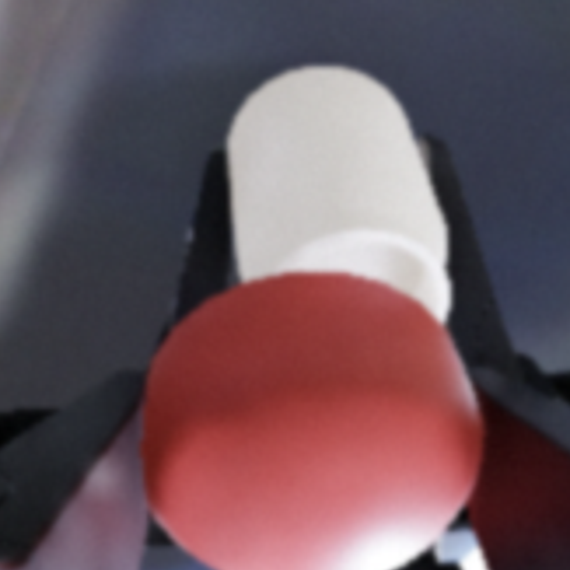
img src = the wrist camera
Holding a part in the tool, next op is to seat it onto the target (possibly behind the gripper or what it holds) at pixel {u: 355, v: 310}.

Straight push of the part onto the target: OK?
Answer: No. Swing the part's tail end 6 degrees further from the camera, pivoting on its leading end. Shift the part 10 mm to the right and 17 mm further from the camera. Then push it straight on.
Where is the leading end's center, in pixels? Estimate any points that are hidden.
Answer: (305, 407)
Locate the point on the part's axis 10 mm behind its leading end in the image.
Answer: (312, 461)
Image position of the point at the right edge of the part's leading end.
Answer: (463, 378)
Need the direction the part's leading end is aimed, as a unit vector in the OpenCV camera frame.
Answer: [-0.06, -0.57, 0.82]
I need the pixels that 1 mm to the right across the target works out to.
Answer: 5.7
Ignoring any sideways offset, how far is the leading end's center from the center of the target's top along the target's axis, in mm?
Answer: 37 mm
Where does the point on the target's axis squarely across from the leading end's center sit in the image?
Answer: (390, 473)
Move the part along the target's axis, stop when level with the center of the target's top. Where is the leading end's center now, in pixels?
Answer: (283, 243)
